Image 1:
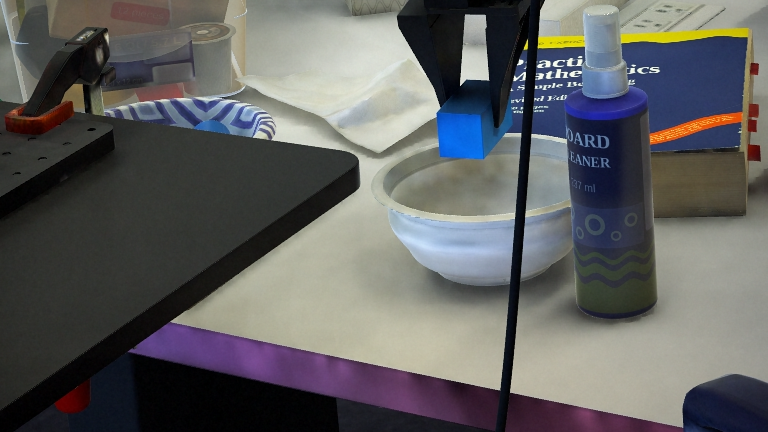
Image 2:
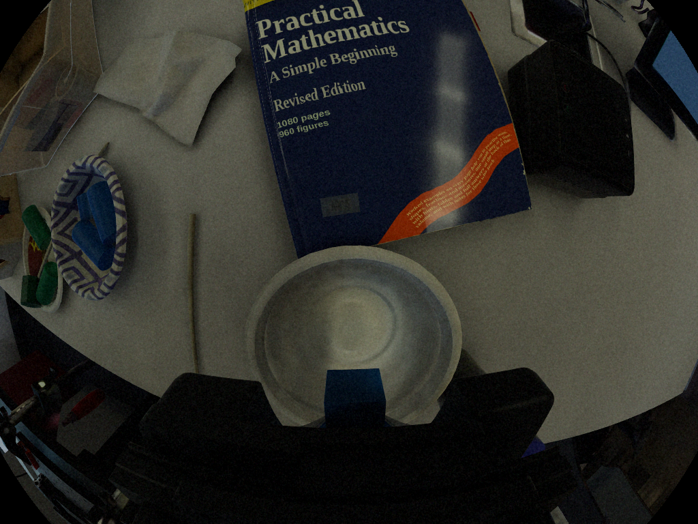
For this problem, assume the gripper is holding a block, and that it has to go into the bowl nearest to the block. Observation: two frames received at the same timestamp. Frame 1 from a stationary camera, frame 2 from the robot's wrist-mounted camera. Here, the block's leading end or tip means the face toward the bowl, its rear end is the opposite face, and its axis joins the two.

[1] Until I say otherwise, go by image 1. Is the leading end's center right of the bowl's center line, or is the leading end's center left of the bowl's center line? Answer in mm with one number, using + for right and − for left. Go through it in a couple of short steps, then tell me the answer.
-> Leading end at [476, 141], bowl at [490, 175]
Gap along the axis ≈ 31.1 mm
Pushed straight in, it lands at [479, 186]
Its miss has a component of 11.6 px left
Scale that way ≈ 1.56 px/mm
Offset = 11.6 / 1.56 = 7.4 mm
So: -7.4
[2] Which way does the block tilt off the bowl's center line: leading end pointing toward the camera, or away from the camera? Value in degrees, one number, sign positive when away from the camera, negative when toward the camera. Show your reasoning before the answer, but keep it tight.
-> If it were straight, the block would be seen about 70° from end-on
It's seen about 69° from end-on
Its rear end leans 70 - 69 = 1° toward the camera, so its leading end points away from the camera
So: 1
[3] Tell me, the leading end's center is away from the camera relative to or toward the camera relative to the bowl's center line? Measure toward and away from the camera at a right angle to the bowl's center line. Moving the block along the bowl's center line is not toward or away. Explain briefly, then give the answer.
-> Image 1: leading end at [476, 141], bowl at [490, 175]
Image 2: leading end at [353, 408], bowl at [354, 358]
Let g be the gap along the axis, d the offset away from image 1's camera, and s the offset to the right in image 1
s ≈ -7.4 mm
In image 1 it looks 22.7 mm out along the axis: 0.93 g + 0.36 d = 22.7
In image 2 it looks 31.8 mm out along the axis: 0.5 g - 0.83 d - 0.26 s = 31.8
Solving: g = 31.1 mm, d = -17.3 mm
So: toward
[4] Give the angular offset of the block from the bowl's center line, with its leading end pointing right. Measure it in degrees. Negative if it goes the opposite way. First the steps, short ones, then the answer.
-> Leading end at [476, 141]
30 mm back along its center line: [473, 96]
If it were straight, that would be at [473, 96]
The difference has a component of 0.1 px left
At about 1.59 px/mm, that's 0.1 / 1.59 = 0.1 mm
Its rear end leans asin(0.1 / 30) = 0° that way
So: 0
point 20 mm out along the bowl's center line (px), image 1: [488, 146]
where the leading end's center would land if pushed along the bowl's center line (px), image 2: [352, 380]
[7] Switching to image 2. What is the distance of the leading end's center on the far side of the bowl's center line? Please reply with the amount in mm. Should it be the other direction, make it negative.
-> 18.7
